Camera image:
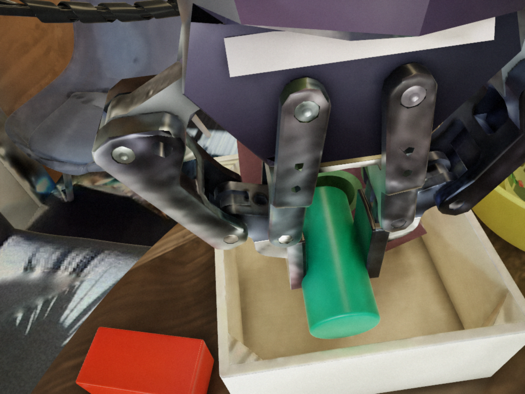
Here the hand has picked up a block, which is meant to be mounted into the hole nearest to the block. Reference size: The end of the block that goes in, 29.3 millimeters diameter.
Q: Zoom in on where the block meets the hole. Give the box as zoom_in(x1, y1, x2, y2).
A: zoom_in(190, 120, 440, 370)
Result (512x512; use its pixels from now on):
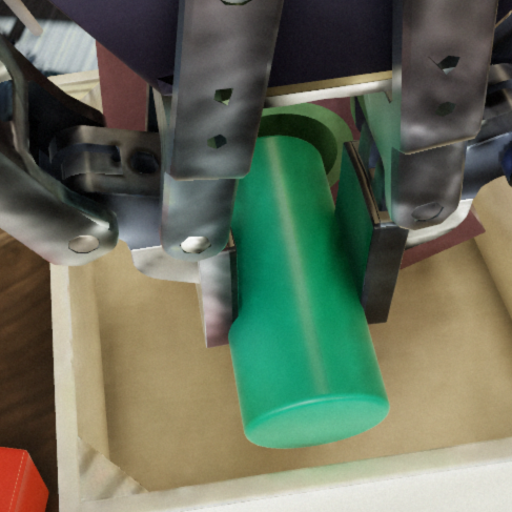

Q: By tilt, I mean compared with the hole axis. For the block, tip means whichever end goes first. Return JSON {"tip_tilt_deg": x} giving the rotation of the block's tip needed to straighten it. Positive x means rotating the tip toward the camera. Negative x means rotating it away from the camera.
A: {"tip_tilt_deg": -5}

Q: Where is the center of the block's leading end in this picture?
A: (261, 170)

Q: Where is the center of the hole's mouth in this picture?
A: (267, 163)

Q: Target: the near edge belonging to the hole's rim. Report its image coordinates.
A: (254, 117)

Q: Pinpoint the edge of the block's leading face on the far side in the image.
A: (269, 201)

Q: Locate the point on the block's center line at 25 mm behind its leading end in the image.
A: (283, 262)

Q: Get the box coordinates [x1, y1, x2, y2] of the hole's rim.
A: [197, 113, 337, 208]

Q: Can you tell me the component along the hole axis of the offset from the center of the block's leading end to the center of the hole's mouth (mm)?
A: 1.6

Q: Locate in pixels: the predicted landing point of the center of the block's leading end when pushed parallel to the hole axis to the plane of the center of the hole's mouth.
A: (259, 165)

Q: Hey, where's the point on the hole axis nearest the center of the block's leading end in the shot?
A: (268, 169)

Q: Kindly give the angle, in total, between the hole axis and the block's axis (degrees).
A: 5
